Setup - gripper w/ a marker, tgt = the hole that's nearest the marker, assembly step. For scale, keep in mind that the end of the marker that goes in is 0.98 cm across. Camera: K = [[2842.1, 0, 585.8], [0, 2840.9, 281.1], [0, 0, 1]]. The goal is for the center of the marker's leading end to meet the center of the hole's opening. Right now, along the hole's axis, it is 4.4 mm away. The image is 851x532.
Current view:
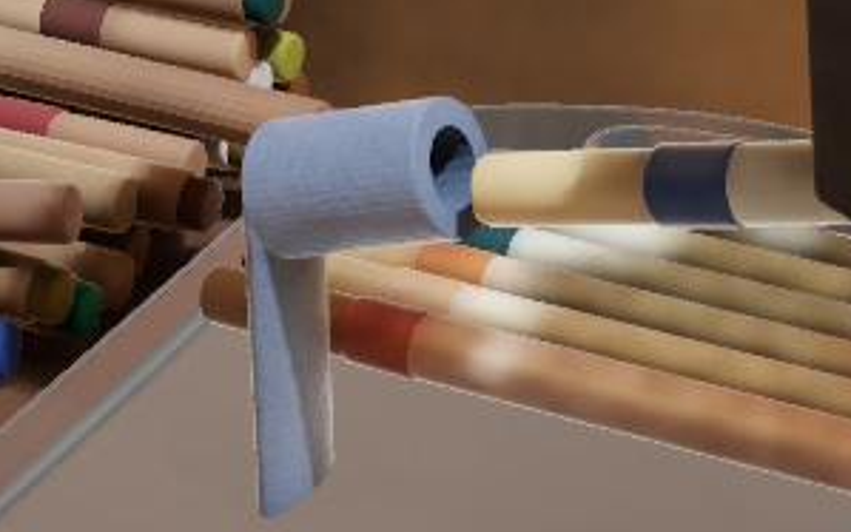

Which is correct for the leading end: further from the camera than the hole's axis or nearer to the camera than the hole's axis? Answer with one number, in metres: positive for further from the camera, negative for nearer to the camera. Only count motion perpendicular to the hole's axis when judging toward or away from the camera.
0.0003
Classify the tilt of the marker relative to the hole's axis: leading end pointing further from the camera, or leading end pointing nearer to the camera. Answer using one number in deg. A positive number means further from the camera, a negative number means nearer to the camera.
-0.5
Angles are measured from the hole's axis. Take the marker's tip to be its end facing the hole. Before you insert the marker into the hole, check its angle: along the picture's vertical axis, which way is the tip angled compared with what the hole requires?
Up
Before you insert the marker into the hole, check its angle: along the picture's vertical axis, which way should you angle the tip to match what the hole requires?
Down
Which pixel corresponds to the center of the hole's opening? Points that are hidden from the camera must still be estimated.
[453, 167]
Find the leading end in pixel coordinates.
[485, 190]
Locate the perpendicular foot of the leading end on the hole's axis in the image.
[481, 164]
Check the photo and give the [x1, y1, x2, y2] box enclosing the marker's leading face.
[466, 153, 504, 226]
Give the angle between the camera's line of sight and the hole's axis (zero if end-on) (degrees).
58.0 deg
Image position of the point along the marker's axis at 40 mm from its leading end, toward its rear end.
[758, 184]
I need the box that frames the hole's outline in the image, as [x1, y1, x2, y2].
[429, 125, 476, 210]
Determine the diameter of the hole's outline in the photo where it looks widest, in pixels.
86 px
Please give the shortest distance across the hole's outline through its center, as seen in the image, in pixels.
45 px
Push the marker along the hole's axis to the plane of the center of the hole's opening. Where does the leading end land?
[457, 193]
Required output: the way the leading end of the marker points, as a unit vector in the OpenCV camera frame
[-0.88, 0.00, 0.48]
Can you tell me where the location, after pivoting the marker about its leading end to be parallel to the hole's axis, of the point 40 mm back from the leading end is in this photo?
[755, 158]
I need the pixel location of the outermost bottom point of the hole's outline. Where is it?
[458, 210]
